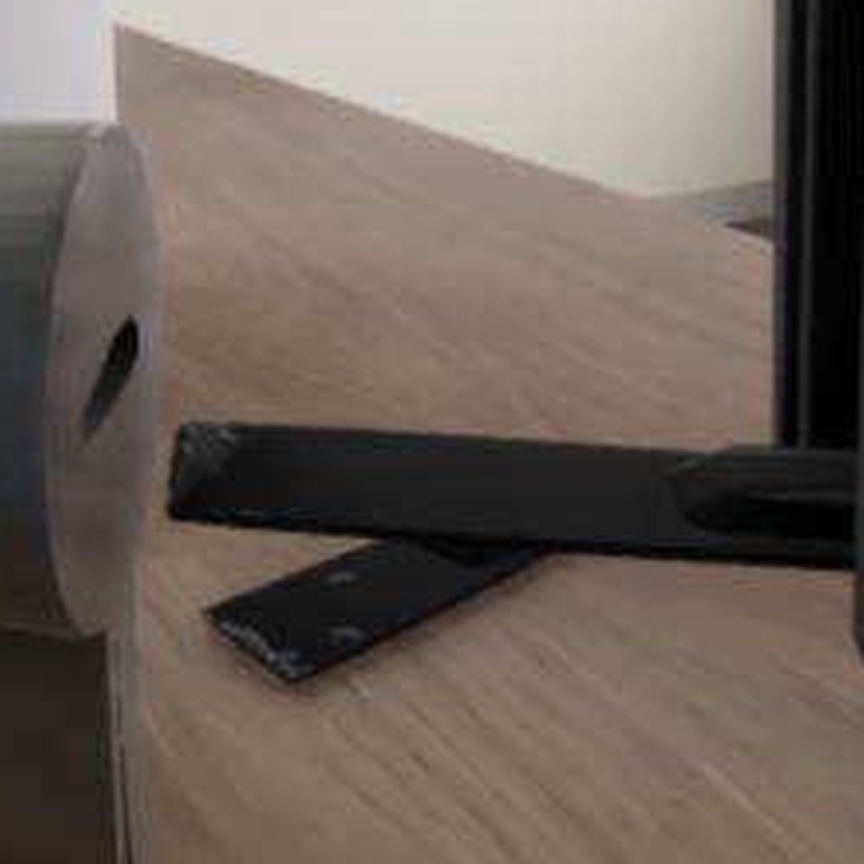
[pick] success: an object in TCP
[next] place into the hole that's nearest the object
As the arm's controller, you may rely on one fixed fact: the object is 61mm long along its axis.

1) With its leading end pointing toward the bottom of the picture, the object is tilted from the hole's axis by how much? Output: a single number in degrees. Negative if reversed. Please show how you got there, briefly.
Leading end at [163, 463]
30 mm back along its center line: [646, 493]
If it were straight, that would be at [646, 521]
The difference has a component of 28.3 px toward the top of the picture
At about 16.24 px/mm, that's 28.3 / 16.24 = 1.7 mm
Its tail end leans asin(1.7 / 30) = 3° that way, so its leading end points toward the bottom of the picture
Final answer: 3

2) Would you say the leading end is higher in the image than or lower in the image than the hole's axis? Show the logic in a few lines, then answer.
Leading end at [163, 463], hole at [112, 373]
Gap along the axis ≈ 3.5 mm
Pushed straight in, it lands at [115, 457]
Its miss has a component of 83.3 px toward the bottom of the picture
Scale that way ≈ 13.64 px/mm
Offset = 83.3 / 13.64 = 6.1 mm
Final answer: Lower

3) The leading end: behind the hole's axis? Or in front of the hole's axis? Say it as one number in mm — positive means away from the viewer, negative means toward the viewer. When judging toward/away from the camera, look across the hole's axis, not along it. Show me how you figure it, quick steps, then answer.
Leading end at [163, 463], hole at [112, 373]
Gap along the axis ≈ 3.5 mm
Pushed straight in, it lands at [115, 457]
Its miss has a component of 7.9 px away from the viewer
Scale that way ≈ 2.98 px/mm
Offset = 7.9 / 2.98 = 2.7 mm
Final answer: 2.7
